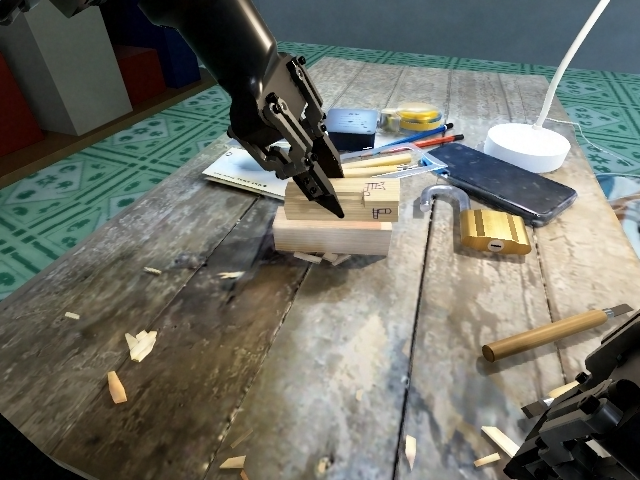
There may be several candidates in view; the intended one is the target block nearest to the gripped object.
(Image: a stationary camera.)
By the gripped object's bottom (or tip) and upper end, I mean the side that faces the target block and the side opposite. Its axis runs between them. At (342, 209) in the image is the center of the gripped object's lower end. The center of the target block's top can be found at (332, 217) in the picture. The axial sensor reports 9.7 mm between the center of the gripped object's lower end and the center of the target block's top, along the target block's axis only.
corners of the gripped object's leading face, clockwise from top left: (294, 198), (399, 199), (398, 222), (286, 219)
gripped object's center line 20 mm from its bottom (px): (340, 192)
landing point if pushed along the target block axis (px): (342, 218)
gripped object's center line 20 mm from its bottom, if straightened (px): (343, 191)
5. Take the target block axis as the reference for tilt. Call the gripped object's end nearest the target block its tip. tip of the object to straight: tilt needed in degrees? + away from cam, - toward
-6.8°
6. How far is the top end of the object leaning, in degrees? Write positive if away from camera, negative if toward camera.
-6.8°
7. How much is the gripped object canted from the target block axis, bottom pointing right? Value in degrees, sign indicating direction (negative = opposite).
7.5
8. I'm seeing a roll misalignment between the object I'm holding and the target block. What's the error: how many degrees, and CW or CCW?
7.0° CW
